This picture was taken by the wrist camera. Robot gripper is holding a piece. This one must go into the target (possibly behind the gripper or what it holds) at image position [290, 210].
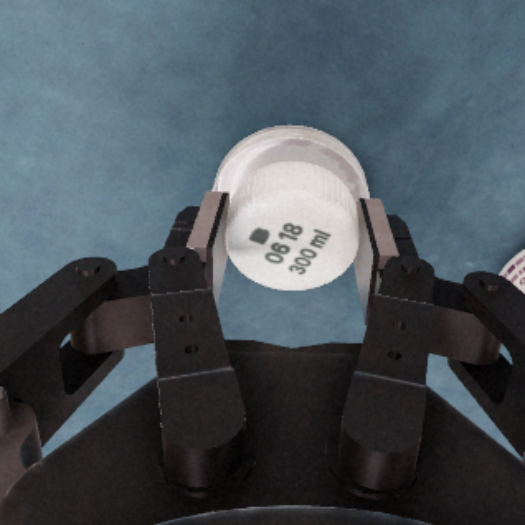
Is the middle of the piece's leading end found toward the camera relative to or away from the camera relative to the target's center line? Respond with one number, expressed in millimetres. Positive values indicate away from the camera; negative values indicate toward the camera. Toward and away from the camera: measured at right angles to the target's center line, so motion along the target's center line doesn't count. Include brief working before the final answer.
Leading end at [293, 210], target at [290, 210]
Gap along the axis ≈ 26.7 mm
Pushed straight in, it lands at [293, 173]
Its miss has a component of 36.8 px toward the camera
Scale that way ≈ 2.39 px/mm
Offset = 36.8 / 2.39 = 15.4 mm
Answer: -15.4
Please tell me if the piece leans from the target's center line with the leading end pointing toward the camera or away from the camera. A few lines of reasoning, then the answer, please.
Leading end at [293, 210]
10 mm back along its center line: [292, 230]
If it were straight, that would be at [293, 226]
The difference has a component of 4.4 px away from the camera
At about 2.76 px/mm, that's 4.4 / 2.76 = 1.6 mm
Its back end leans asin(1.6 / 10) = 9° that way, so its leading end points toward the camera
Answer: Toward
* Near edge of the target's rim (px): [291, 138]
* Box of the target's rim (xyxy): [212, 138, 367, 273]
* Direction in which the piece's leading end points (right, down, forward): [-0.02, -0.62, 0.79]
